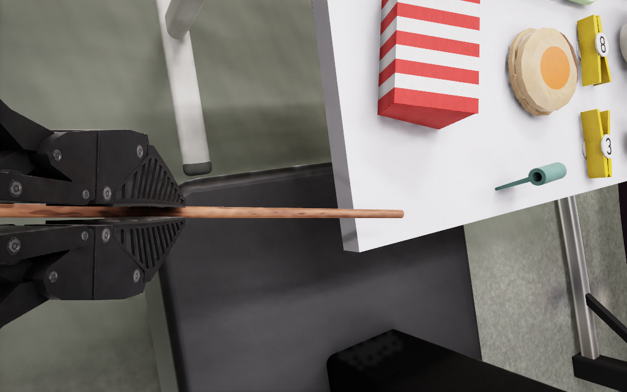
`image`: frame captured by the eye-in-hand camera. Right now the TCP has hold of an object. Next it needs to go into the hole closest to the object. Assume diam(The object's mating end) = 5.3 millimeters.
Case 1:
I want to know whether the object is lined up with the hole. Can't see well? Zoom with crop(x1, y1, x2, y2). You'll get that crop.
crop(270, 50, 560, 340)
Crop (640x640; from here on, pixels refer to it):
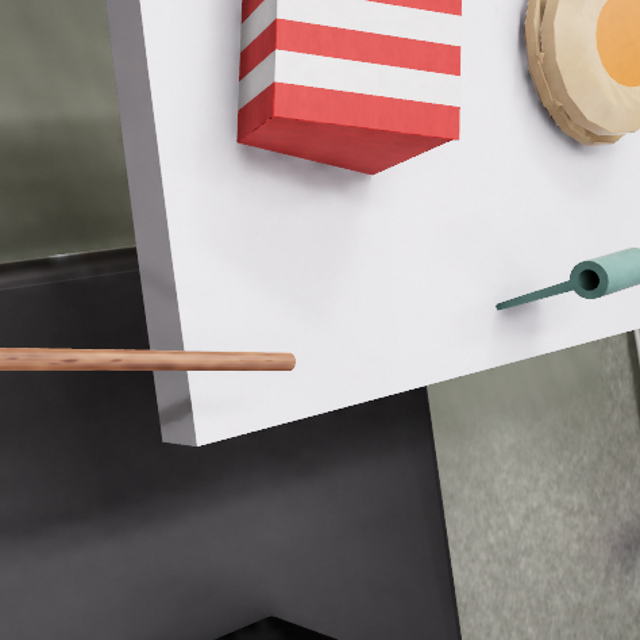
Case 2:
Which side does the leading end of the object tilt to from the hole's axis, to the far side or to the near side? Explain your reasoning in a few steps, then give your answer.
If it were straight, the object would be seen about 48° from end-on
It's seen about 61° from end-on
Its tail end leans 61 - 48 = 13° to the far side, so its leading end points to the near side
Answer: Near side
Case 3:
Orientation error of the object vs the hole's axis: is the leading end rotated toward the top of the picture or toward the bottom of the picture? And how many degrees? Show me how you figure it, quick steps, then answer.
Leading end at (292, 361)
50 mm back along its center line: (120, 360)
If it were straight, that would be at (145, 405)
The difference has a component of 51.8 px toward the top of the picture
At about 3.93 px/mm, that's 51.8 / 3.93 = 13.2 mm
Its tail end leans asin(13.2 / 50) = 15° that way, so its leading end points toward the bottom of the picture
Answer: Down, 15 deg
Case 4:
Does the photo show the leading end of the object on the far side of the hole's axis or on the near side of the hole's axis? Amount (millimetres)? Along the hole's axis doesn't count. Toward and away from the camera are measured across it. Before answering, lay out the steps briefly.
Leading end at (292, 361), hole at (588, 280)
Gap along the axis ≈ 155.0 mm
Pushed straight in, it lands at (600, 269)
Its miss has a component of 14.7 px to the near side
Scale that way ≈ 2.68 px/mm
Offset = 14.7 / 2.68 = 5.5 mm
Answer: Near side, 5.5 mm
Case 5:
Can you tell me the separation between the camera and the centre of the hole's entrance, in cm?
37.3 cm
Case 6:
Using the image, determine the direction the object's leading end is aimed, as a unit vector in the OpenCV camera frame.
[0.96, 0.02, 0.27]
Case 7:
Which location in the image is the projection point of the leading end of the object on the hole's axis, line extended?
(282, 373)
